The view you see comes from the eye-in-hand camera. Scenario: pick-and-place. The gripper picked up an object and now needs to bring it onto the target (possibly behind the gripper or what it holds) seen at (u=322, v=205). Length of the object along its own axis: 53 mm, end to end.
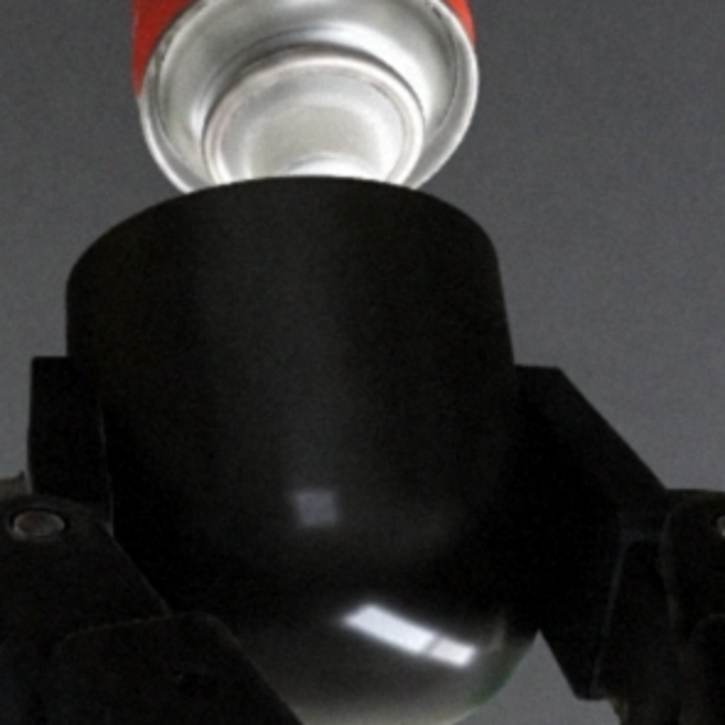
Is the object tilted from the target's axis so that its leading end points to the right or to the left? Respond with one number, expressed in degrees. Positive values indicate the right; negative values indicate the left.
1
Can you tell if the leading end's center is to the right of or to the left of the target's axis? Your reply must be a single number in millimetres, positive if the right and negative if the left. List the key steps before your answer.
Leading end at (278, 292), target at (322, 205)
Gap along the axis ≈ 26.2 mm
Pushed straight on, it lands at (262, 154)
Its miss has a component of 52.1 px to the left
Scale that way ≈ 7.39 px/mm
Offset = 52.1 / 7.39 = 7.1 mm
Answer: -7.1
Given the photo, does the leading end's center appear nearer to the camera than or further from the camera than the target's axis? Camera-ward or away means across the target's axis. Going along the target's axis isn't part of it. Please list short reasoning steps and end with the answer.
Leading end at (278, 292), target at (322, 205)
Gap along the axis ≈ 26.2 mm
Pushed straight on, it lands at (262, 154)
Its miss has a component of 59.5 px nearer to the camera
Scale that way ≈ 5.47 px/mm
Offset = 59.5 / 5.47 = 10.9 mm
Answer: Nearer
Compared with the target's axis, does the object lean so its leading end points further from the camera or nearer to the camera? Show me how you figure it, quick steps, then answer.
If it were straight, the object would be seen about 46° from end-on
It's seen about 61° from end-on
Its rear end leans 61 - 46 = 15° further from the camera, so its leading end points nearer to the camera
Answer: Nearer
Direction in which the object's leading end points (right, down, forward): [-0.01, -0.87, 0.49]
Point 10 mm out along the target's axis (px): (329, 255)
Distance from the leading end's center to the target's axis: 13.0 mm
